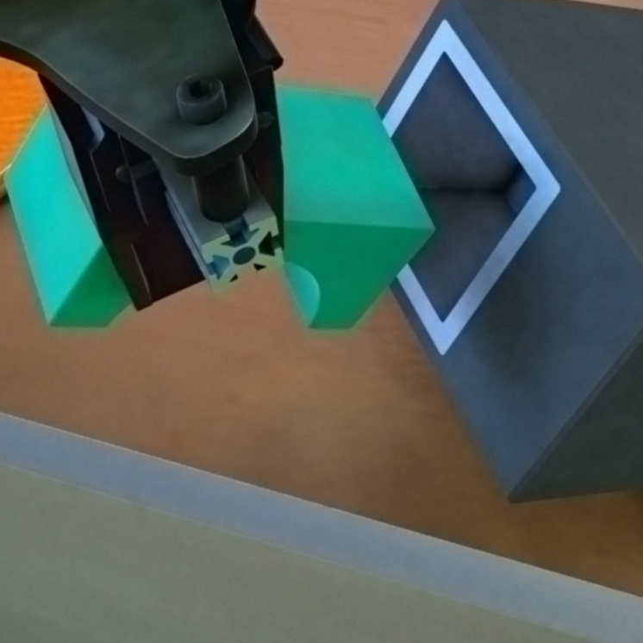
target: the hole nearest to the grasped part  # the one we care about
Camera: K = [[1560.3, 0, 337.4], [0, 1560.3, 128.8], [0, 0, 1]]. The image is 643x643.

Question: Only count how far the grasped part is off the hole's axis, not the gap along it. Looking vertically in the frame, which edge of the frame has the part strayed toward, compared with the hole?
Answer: The bottom edge
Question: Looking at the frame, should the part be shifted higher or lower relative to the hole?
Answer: Higher
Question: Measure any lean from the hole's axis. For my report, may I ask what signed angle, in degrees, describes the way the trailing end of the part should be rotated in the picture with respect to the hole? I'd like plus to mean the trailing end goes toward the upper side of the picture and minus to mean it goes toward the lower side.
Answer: -1.8°
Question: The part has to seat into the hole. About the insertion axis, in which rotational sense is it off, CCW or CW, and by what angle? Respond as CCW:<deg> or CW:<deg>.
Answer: CW:5.2
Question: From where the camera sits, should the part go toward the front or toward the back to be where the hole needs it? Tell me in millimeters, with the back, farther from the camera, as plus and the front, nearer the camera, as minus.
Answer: -3.1 mm
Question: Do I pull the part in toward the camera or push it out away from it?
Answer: Pull it in toward the camera, 3.1 mm.
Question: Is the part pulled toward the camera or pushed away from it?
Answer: pushed
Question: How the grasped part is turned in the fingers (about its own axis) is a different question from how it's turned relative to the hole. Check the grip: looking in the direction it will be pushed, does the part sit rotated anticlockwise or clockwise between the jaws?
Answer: It sits rotated clockwise between the jaws.
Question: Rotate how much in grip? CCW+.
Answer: +7.8°
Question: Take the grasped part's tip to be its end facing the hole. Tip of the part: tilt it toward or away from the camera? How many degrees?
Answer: Toward, 2.2°
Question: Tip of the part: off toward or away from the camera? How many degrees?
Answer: Away, 2.2°
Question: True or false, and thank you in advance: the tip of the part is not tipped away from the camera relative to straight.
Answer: False
